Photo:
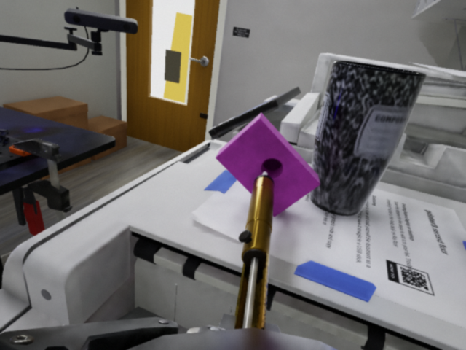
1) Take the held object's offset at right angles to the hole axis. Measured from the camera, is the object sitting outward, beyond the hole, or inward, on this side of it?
Outward
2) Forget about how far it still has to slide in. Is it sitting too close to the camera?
No
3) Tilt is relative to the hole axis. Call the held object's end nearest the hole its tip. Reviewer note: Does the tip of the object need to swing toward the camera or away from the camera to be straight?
The tip needs to swing 3° away from the camera.
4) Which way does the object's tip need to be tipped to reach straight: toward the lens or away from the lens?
Away from the lens, by 3°.
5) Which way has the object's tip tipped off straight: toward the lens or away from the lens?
Toward the lens, by 3°.
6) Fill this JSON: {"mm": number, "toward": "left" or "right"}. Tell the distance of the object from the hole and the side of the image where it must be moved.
{"mm": 6.2, "toward": "right"}
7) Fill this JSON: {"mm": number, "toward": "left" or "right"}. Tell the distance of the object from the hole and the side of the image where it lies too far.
{"mm": 6.2, "toward": "left"}
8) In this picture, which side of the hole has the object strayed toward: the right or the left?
It has strayed toward the left.
